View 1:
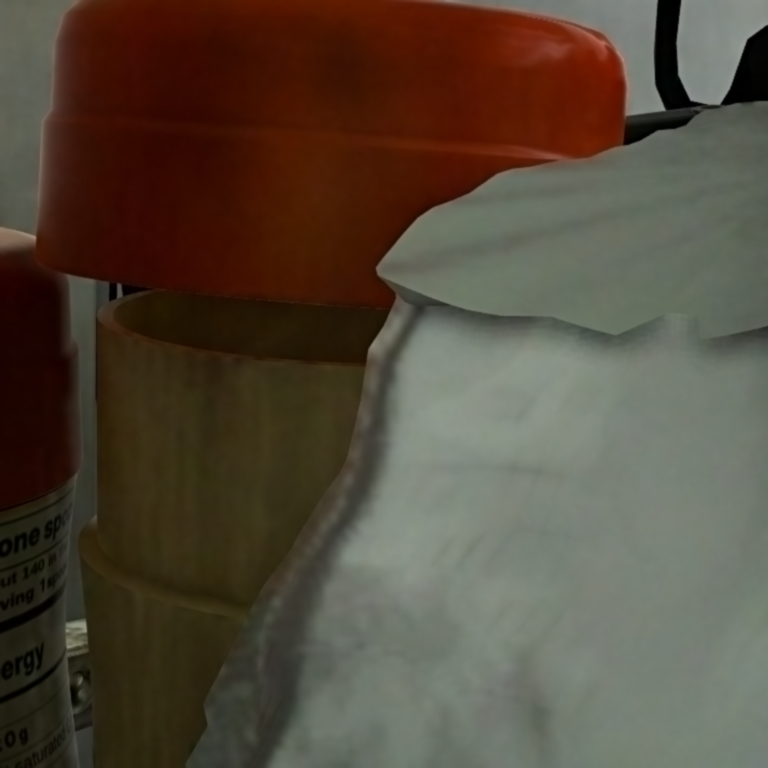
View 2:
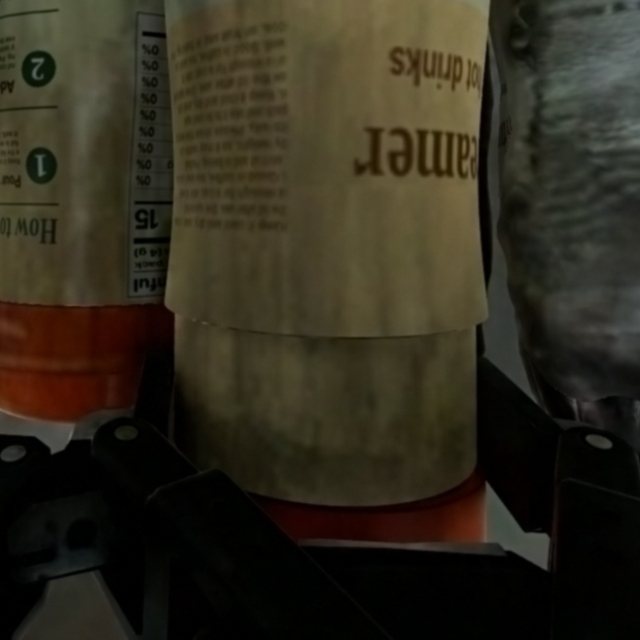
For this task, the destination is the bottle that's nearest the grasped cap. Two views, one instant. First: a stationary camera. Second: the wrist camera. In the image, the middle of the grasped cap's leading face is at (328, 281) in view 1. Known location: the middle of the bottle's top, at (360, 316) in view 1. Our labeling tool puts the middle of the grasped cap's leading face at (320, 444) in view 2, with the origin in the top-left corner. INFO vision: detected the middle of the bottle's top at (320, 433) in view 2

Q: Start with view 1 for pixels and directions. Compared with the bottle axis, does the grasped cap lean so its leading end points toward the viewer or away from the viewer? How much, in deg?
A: toward, 4°
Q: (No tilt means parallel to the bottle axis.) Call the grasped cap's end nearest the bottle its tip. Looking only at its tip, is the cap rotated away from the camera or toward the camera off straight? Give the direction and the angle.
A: Toward the camera, 4°
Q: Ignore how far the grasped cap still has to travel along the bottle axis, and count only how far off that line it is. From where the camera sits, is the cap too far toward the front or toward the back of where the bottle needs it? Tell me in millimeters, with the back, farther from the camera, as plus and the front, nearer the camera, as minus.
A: -4.7 mm
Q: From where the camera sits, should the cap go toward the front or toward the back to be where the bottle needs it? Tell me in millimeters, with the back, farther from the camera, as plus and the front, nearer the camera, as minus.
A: +4.7 mm
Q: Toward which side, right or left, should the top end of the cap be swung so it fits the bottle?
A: left
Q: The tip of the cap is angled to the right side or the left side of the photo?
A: It is angled to the left side.
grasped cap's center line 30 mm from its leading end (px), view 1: (344, 46)
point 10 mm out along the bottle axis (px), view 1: (363, 240)
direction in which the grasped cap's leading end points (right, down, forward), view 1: [-0.07, 0.99, 0.13]
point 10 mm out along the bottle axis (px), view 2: (320, 476)
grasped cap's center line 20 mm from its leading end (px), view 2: (318, 531)
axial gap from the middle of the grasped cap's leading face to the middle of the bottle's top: 5.2 mm
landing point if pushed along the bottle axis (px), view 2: (320, 423)
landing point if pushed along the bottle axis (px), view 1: (327, 321)
